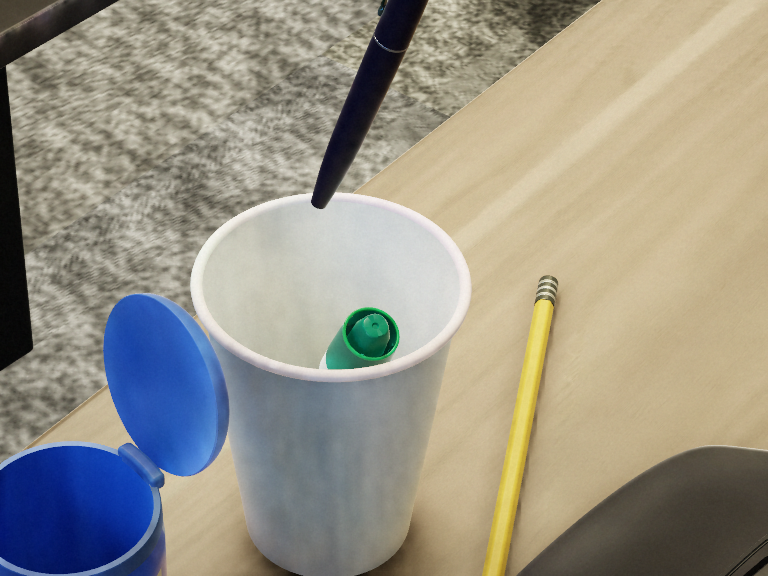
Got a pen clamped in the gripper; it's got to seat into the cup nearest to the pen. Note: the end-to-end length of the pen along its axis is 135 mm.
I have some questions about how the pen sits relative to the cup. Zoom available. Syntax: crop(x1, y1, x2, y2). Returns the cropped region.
crop(140, 0, 610, 470)
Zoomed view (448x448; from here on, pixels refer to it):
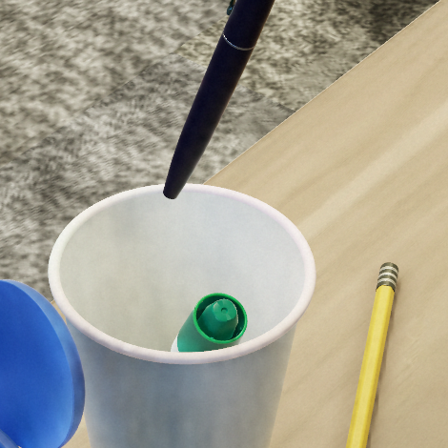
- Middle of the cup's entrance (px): [183, 266]
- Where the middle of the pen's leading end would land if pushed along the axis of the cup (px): [169, 258]
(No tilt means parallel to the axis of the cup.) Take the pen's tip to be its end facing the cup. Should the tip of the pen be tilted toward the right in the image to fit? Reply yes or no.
yes
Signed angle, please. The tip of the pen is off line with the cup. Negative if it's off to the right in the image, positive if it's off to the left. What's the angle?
16°
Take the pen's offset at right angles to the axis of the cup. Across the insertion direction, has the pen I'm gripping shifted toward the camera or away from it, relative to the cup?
It has shifted away from the camera.
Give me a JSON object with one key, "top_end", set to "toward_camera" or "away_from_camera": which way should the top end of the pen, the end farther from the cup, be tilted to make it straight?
{"top_end": "away_from_camera"}
